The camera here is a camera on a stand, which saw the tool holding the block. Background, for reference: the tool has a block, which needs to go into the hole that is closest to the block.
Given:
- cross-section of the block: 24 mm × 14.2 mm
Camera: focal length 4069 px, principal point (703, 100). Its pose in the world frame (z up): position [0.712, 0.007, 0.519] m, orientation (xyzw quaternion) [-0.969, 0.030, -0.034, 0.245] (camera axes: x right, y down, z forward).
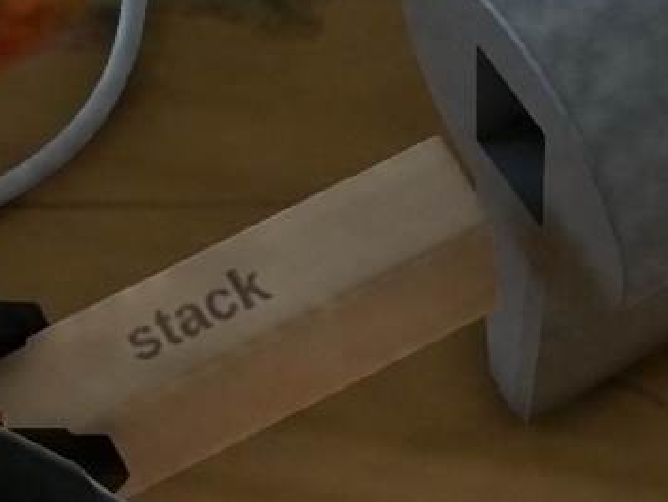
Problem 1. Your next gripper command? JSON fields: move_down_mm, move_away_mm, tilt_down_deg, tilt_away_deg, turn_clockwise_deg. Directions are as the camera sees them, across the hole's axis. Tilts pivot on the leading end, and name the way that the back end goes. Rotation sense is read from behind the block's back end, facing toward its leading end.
{"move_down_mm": -6.6, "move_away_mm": -10.3, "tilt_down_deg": 3, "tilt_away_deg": -4, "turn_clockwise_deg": 2}
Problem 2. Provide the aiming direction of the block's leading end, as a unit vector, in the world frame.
[0.90, 0.43, 0.04]
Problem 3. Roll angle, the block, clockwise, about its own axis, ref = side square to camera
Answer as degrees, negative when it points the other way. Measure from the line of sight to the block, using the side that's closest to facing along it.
-25.8
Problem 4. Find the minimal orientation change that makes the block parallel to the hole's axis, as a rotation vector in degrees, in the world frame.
[-1, 2, 4]
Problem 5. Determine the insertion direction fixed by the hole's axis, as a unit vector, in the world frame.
[0.87, 0.50, 0.00]
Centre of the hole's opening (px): (510, 137)
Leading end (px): (471, 221)
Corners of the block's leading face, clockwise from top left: (438, 131), (494, 220), (502, 308), (449, 222)
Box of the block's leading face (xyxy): [438, 131, 502, 308]
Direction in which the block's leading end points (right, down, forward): [0.87, -0.44, 0.24]
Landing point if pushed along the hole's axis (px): (517, 194)
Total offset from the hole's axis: 12 mm
